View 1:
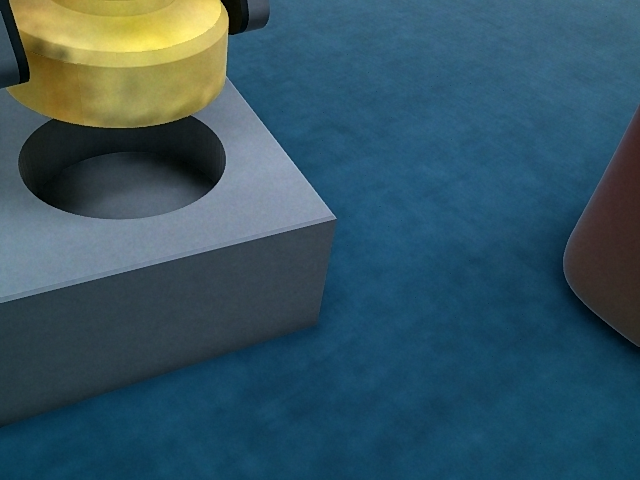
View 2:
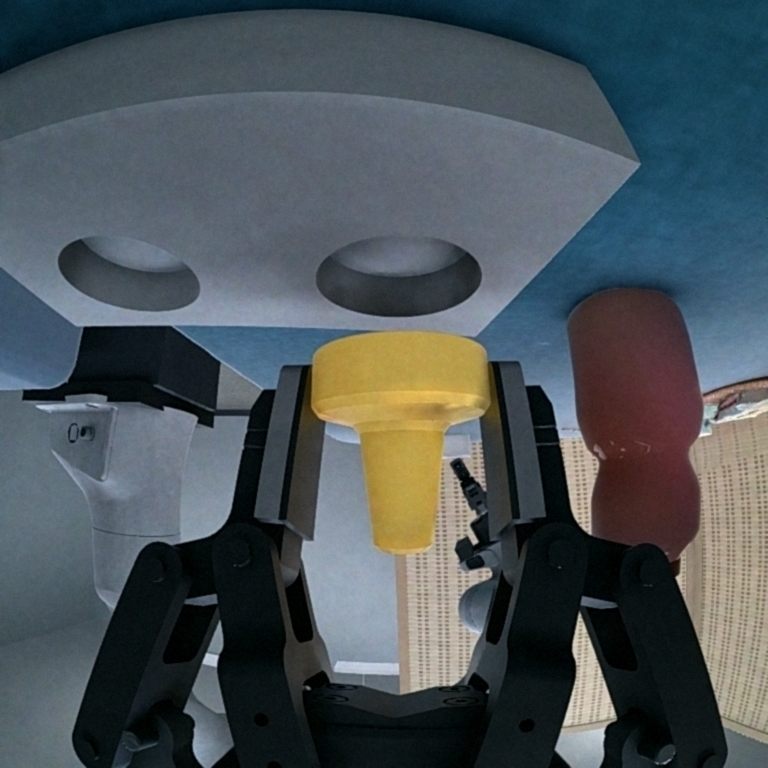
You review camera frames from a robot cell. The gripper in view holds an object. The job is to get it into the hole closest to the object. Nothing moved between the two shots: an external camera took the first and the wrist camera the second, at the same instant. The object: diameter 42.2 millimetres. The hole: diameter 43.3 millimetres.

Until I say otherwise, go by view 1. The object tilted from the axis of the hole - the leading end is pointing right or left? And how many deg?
Left, 1.4 degrees
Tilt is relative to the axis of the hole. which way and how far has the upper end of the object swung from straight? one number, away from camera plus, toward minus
-3.0°
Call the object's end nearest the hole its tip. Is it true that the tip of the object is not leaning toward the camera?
Yes
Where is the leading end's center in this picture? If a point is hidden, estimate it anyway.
(118,69)
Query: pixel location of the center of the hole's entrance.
(126,154)
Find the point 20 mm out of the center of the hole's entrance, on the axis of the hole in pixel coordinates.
(118,70)
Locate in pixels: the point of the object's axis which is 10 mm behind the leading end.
(114,21)
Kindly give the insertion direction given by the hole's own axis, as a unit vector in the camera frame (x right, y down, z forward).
[-0.12, 0.74, 0.67]
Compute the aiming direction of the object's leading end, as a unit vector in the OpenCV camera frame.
[-0.16, 0.70, 0.69]
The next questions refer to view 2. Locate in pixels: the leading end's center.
(400,357)
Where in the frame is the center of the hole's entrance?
(399,283)
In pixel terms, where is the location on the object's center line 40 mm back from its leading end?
(402,526)
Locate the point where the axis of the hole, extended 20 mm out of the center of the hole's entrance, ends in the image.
(400,356)
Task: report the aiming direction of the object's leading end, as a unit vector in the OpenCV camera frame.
[-0.01, -0.98, 0.19]
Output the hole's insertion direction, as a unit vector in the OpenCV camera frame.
[0.00, -0.97, 0.25]
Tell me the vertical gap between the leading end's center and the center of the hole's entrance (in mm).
20.3 mm
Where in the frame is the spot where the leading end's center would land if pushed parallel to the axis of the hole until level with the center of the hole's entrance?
(398,283)
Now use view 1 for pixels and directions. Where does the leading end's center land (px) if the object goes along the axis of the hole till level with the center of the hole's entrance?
(126,154)
